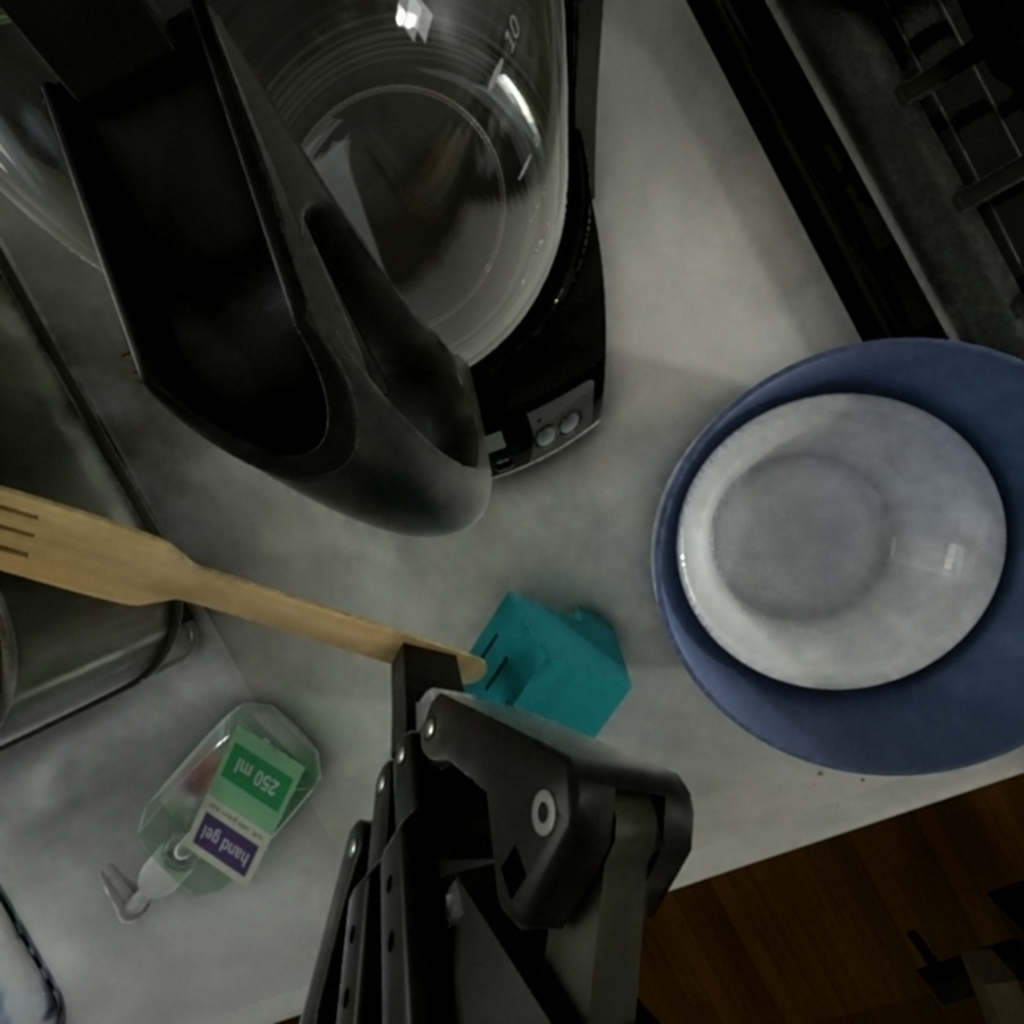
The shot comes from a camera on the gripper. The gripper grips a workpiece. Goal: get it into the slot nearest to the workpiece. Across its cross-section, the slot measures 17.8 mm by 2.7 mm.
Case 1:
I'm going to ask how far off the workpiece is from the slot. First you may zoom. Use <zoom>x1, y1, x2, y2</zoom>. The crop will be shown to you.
<zoom>340, 570, 530, 760</zoom>
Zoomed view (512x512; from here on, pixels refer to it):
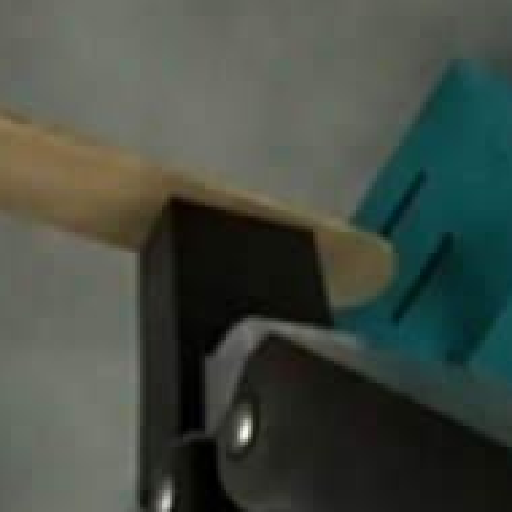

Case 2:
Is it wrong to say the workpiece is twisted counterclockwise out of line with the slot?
Yes

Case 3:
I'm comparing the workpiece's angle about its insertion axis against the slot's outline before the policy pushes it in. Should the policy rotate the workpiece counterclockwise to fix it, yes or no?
Yes.

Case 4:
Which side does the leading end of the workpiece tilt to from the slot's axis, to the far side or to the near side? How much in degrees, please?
1 deg to the far side

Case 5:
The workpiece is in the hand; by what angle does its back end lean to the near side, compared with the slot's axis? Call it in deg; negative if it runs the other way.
1

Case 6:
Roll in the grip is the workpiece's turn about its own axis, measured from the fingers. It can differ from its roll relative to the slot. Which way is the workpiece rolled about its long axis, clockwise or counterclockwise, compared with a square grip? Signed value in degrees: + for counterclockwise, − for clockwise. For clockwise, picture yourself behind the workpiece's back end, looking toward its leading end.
-8

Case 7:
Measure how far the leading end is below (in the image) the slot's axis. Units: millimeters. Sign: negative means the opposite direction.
2.1

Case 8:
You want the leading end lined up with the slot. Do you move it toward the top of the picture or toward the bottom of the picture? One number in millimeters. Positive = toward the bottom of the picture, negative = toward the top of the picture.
-2.1
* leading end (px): (385, 284)
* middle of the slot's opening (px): (421, 279)
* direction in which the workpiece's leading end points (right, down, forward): [0.78, 0.43, 0.45]
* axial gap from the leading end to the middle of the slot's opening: 6.0 mm
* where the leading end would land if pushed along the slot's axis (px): (416, 293)
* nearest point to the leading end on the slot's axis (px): (390, 270)
